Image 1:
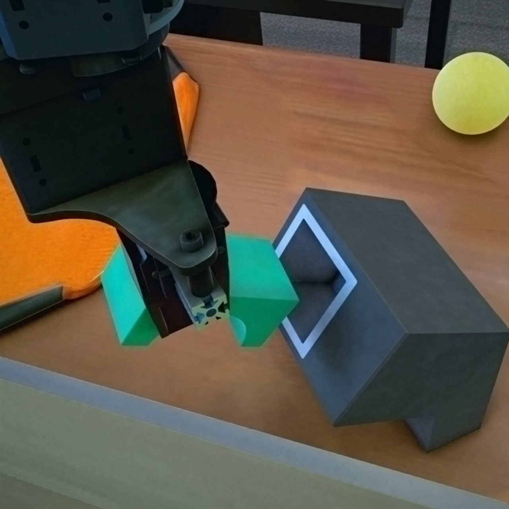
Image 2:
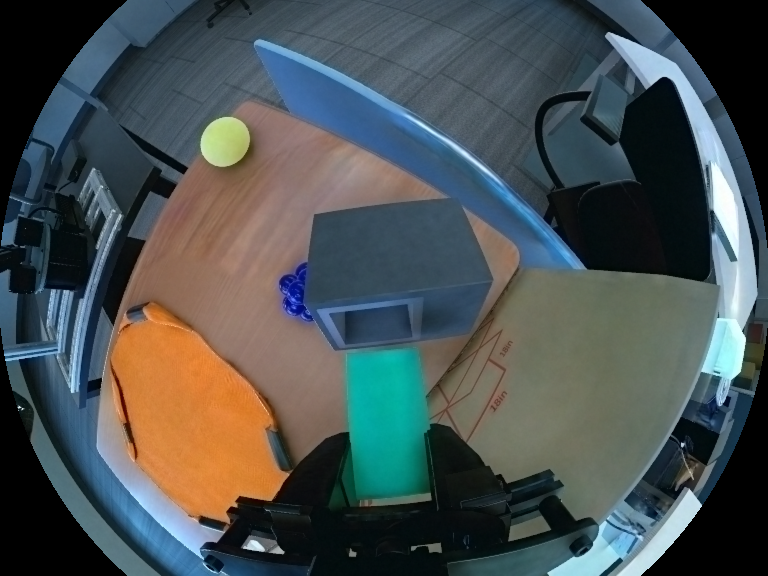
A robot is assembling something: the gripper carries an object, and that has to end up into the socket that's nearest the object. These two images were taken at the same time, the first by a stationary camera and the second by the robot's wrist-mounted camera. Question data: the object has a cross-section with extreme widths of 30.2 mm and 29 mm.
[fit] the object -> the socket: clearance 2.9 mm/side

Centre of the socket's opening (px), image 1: (303, 280)
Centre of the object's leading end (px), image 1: (265, 293)
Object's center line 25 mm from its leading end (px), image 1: (212, 289)
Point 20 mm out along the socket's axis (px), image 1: (262, 279)
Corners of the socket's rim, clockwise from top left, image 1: (303, 217), (346, 281), (302, 344), (265, 279)
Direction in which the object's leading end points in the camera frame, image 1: [0.79, 0.08, 0.61]
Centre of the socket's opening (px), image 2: (375, 326)
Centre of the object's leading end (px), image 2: (382, 362)
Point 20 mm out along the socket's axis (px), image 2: (378, 367)
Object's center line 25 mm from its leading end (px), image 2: (387, 414)
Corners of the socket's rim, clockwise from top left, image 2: (328, 313), (413, 303), (412, 337), (345, 344)
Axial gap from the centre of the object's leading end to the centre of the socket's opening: 16.0 mm
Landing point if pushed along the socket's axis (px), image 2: (379, 331)
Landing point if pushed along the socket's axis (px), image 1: (297, 294)

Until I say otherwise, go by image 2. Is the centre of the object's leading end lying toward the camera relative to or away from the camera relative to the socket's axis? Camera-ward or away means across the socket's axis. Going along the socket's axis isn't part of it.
Away

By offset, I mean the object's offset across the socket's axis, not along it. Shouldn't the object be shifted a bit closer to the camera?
Yes

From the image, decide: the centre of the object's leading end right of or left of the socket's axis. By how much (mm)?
1.9 mm right

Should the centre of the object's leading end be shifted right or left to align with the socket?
Left

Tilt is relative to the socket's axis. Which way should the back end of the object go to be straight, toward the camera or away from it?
Away from the camera, by 3°.

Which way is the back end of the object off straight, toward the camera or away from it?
Toward the camera, by 3°.

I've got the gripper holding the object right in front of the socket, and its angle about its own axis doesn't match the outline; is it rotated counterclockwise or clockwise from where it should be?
It's rotated 5° clockwise from where it should be.

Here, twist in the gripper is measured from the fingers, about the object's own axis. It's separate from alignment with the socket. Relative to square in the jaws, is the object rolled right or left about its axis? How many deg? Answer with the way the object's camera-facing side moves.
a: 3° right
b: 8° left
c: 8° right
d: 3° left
c

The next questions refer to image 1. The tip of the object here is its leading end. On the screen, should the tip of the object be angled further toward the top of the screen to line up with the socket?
Yes

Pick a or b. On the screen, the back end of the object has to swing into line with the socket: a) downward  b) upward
a

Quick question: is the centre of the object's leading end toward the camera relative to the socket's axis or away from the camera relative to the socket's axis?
Away

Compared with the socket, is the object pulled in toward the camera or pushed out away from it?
Pushed out
